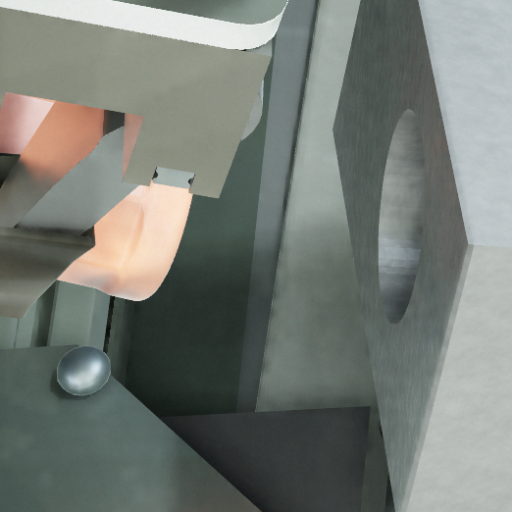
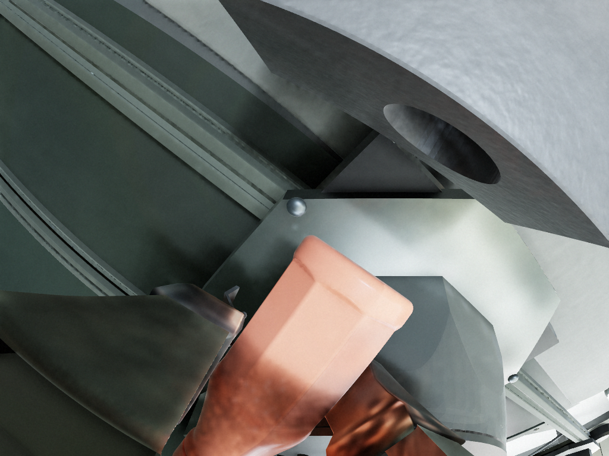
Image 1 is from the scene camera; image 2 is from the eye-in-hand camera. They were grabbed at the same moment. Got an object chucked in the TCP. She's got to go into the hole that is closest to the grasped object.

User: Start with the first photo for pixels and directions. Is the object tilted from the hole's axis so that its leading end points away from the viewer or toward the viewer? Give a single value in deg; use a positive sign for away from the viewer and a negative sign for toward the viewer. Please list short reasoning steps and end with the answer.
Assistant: If it were straight, the object would be seen about 82° from end-on
It's seen about 78° from end-on
Its back end leans 82 - 78 = 4° toward the viewer, so its leading end points away from the viewer
Answer: 4

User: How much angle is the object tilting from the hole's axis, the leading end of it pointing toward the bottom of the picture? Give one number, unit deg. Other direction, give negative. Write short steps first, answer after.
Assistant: Leading end at (170, 199)
10 mm back along its center line: (99, 183)
If it were straight, that would be at (97, 194)
The difference has a component of 11.0 px toward the top of the picture
At about 7.37 px/mm, that's 11.0 / 7.37 = 1.5 mm
Its back end leans asin(1.5 / 10) = 9° that way, so its leading end points toward the bottom of the picture
Answer: 9
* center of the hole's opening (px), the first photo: (400, 217)
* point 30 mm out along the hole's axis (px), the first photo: (186, 201)
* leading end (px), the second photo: (362, 268)
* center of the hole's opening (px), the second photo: (441, 145)
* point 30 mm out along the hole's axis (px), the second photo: (368, 260)
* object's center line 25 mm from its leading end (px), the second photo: (298, 356)
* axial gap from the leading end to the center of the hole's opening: 32.2 mm
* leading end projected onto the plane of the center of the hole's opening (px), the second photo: (441, 145)
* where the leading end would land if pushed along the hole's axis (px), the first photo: (401, 216)
